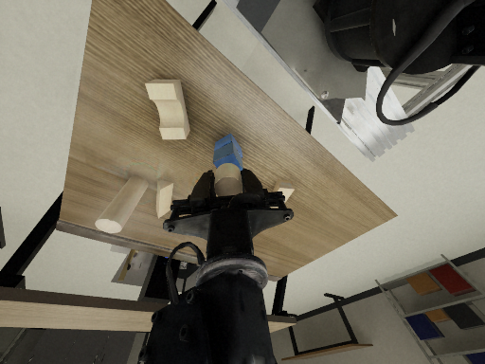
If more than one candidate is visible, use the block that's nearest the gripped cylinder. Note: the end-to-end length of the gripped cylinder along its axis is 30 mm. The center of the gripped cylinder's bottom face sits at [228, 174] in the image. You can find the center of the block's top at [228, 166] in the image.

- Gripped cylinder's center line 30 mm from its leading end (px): [228, 189]
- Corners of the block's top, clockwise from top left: [211, 162], [233, 152], [244, 170], [223, 179]
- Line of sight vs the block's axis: 33 degrees
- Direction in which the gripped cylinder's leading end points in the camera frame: [-0.09, -0.55, 0.83]
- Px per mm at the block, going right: 0.8
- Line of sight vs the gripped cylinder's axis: 30 degrees
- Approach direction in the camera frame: [-0.08, -0.62, 0.78]
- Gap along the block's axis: 15.7 mm
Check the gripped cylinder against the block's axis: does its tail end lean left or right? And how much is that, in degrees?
0 degrees
